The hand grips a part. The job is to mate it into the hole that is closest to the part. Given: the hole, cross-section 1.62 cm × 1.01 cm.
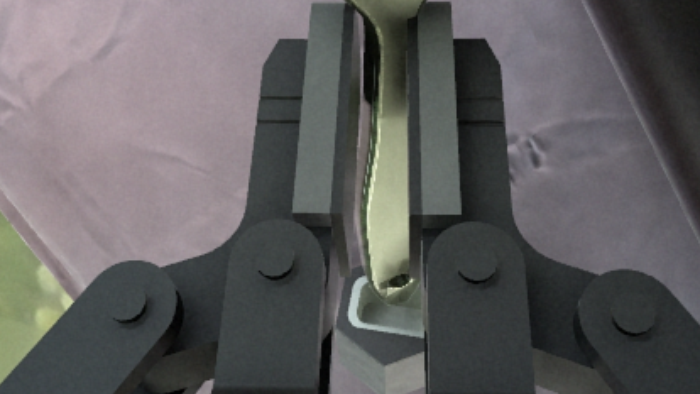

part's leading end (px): (394, 293)
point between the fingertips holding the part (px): (381, 73)
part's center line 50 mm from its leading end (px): (391, 157)
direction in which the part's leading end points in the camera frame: [0.07, 0.64, 0.77]
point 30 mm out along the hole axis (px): (393, 244)
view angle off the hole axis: 23°
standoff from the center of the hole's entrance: 2.5 mm
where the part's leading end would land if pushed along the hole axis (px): (394, 298)

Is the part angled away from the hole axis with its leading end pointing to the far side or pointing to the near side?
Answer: near side

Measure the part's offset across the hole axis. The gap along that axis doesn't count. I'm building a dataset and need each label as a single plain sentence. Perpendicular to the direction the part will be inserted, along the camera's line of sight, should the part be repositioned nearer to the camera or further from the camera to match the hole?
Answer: It should be repositioned nearer to the camera.

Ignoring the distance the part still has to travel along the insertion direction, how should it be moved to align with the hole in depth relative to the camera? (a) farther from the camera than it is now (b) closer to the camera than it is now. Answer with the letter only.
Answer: b

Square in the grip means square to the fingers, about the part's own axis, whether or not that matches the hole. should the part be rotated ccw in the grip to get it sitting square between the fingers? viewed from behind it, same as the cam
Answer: no

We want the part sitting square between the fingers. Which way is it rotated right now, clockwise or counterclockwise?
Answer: Right now it's rotated counterclockwise, by 20°.

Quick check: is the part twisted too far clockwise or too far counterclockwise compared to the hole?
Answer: counterclockwise

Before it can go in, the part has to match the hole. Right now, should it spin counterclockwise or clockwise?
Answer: clockwise
